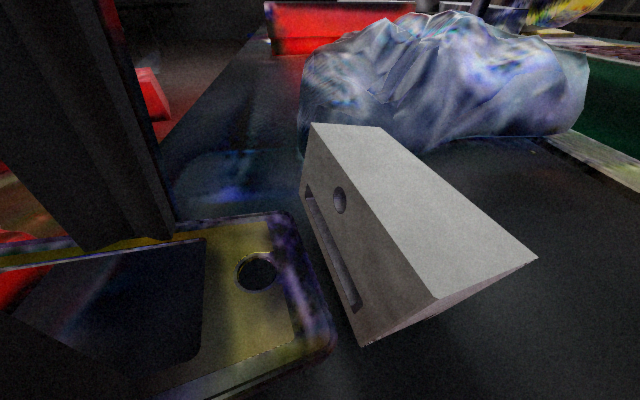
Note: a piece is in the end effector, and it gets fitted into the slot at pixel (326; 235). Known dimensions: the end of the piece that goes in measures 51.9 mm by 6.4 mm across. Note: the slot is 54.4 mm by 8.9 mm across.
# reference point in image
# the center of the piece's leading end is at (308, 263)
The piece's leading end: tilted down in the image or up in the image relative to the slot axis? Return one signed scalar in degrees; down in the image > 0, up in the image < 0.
-1
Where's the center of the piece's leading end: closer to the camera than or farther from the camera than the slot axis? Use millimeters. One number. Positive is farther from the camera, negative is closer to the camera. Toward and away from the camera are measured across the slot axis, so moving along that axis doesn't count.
-8
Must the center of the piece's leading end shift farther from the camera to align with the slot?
yes
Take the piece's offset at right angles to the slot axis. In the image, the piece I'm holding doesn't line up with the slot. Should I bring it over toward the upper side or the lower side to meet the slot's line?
upper
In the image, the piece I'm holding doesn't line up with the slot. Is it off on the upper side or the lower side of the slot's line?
lower
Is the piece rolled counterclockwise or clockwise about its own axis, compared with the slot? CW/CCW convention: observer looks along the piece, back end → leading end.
counterclockwise
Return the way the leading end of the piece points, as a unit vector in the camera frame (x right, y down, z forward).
[0.91, -0.10, 0.39]
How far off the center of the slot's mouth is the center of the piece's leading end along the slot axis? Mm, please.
12 mm
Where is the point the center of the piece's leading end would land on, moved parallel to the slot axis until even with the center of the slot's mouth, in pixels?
(339, 256)
